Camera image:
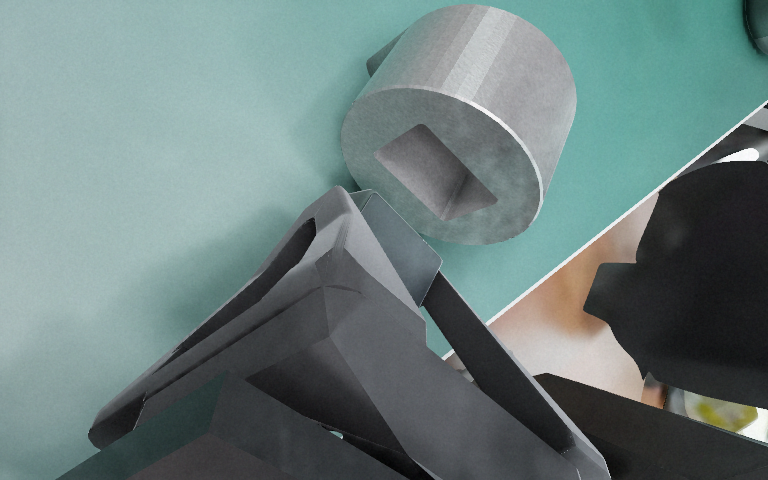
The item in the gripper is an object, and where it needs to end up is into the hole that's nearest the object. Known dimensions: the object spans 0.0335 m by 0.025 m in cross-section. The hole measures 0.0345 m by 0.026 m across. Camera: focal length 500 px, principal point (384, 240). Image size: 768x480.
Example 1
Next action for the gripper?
Tilt the object's rear end 5.7° to the near side, pivoting on its leading end. Roll it 7.8° counterclockwise, as seen from its rear end. Shift the object 5.6 mm right and 7.5 mm to the near side. Then slide it straight in.
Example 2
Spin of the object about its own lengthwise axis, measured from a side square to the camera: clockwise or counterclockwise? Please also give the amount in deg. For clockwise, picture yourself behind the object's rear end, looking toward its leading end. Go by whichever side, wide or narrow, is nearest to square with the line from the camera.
Clockwise, 29.7°
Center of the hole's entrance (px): (433, 177)
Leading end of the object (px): (385, 227)
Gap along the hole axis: 19.8 mm
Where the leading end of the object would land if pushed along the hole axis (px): (411, 181)
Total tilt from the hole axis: 5.8°
